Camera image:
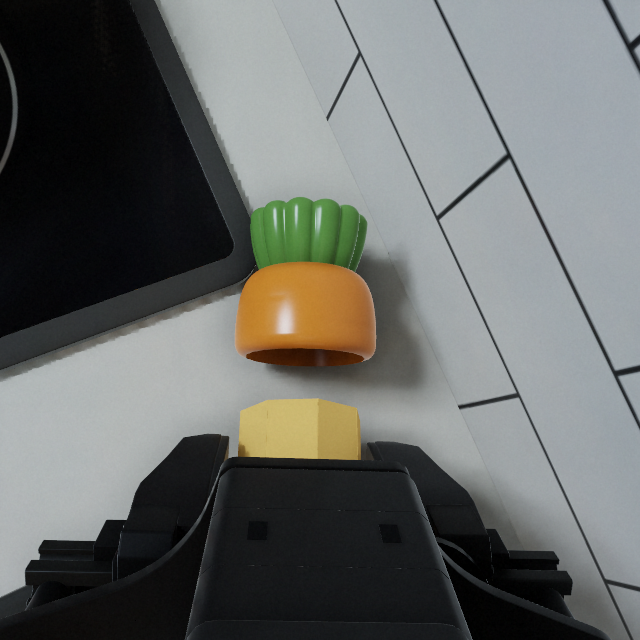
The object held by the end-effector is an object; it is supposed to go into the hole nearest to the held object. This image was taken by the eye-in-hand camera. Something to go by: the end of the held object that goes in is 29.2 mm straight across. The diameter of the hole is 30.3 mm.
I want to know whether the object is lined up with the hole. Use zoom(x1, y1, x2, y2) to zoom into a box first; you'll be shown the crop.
zoom(210, 300, 420, 510)
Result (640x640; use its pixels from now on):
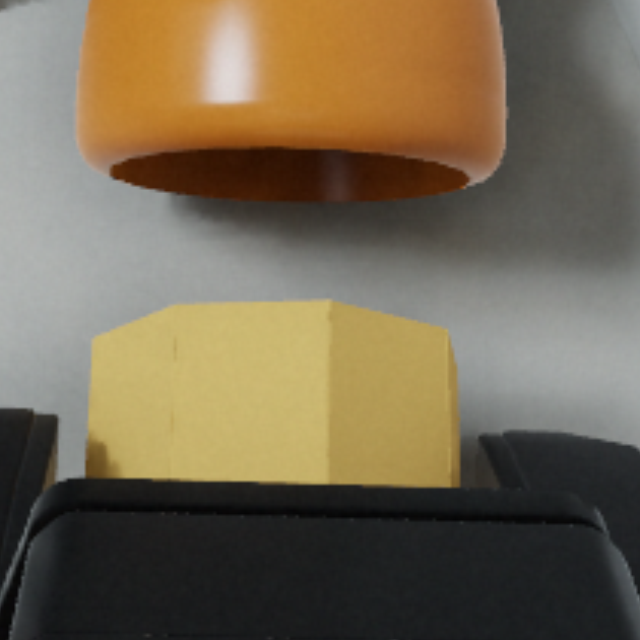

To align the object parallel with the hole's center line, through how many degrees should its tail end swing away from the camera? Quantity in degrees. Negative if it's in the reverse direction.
12

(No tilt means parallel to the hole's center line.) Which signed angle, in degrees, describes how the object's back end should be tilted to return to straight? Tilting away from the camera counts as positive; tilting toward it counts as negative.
+12°
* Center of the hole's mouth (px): (289, 176)
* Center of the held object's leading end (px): (279, 352)
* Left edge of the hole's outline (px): (107, 171)
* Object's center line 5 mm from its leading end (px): (278, 411)
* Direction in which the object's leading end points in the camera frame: [0.01, -0.92, 0.40]
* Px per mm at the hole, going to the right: 11.7
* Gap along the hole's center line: 15 mm
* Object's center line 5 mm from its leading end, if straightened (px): (277, 413)
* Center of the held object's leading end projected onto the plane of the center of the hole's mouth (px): (284, 176)
